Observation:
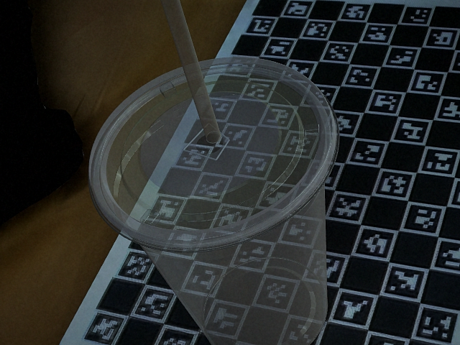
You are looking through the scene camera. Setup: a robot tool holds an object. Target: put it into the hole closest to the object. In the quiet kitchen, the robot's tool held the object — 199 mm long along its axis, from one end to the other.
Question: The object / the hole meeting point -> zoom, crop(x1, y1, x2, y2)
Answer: crop(130, 50, 270, 190)
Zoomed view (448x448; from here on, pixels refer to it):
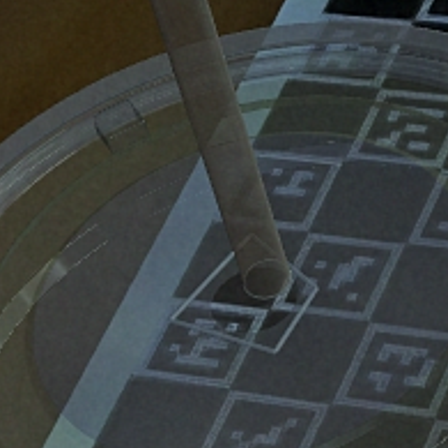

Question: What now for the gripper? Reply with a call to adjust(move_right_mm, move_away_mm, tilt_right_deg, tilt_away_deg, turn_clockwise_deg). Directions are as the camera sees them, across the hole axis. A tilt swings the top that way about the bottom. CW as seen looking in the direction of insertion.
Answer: adjust(-3.3, 3.4, 0, 7, 0)

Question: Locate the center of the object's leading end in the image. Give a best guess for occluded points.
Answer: [267, 279]

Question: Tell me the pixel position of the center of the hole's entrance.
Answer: [243, 292]

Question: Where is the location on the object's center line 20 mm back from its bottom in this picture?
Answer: [234, 176]

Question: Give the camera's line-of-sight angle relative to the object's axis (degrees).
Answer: 38

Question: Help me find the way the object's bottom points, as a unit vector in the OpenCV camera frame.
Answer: [0.17, 0.56, 0.81]

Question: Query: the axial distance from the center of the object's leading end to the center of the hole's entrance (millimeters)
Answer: 4.2

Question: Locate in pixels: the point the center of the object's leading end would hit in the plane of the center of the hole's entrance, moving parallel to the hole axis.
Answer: [274, 303]
